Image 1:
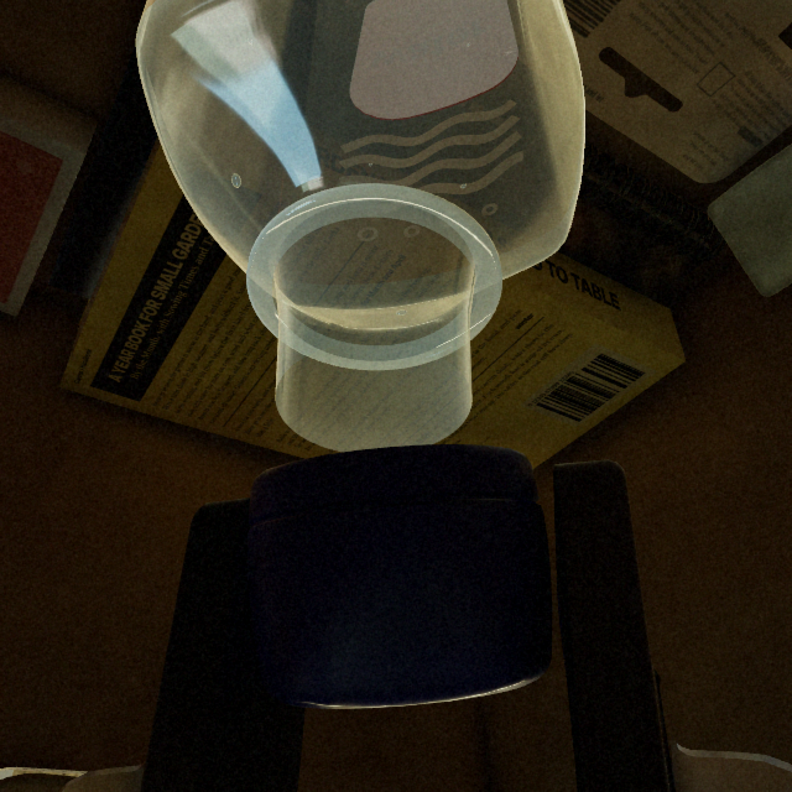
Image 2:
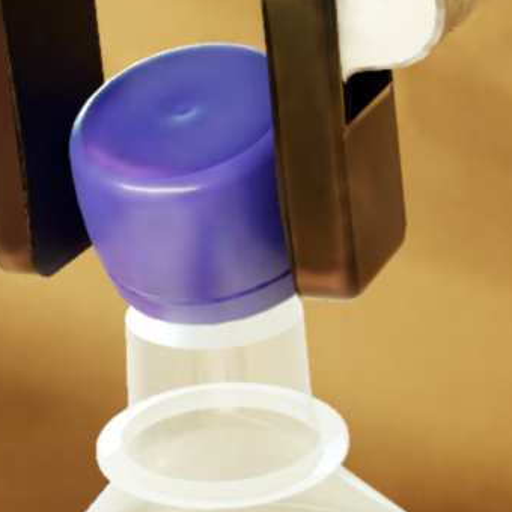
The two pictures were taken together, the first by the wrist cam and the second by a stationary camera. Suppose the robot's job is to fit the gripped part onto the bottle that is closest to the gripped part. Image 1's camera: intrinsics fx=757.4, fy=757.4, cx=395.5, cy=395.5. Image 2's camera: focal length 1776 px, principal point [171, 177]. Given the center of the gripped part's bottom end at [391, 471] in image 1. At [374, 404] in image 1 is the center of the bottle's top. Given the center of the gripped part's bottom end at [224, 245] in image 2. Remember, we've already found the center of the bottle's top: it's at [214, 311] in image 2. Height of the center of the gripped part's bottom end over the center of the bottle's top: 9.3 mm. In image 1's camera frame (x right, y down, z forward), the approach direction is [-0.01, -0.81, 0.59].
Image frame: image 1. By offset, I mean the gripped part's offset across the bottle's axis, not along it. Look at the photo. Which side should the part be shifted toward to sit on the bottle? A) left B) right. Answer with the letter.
A
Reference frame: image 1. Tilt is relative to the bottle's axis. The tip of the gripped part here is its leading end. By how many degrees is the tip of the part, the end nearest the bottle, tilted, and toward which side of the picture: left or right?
5° to the left
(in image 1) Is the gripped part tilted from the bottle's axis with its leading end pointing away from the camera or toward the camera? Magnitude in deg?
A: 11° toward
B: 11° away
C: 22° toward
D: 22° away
C
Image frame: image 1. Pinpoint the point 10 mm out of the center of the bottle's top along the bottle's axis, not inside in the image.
[373, 479]
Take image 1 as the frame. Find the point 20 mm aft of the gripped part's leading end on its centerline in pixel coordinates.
[407, 665]
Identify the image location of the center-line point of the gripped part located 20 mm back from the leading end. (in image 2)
[186, 122]
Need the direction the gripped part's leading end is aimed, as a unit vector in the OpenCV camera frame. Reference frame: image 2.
[0.24, 0.75, 0.61]
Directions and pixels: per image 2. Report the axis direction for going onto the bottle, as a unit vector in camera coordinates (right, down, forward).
[0.07, 0.94, 0.32]
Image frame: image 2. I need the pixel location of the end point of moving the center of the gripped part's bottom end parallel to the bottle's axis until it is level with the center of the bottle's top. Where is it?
[229, 312]
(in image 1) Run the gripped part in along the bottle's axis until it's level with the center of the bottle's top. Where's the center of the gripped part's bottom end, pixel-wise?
[390, 401]
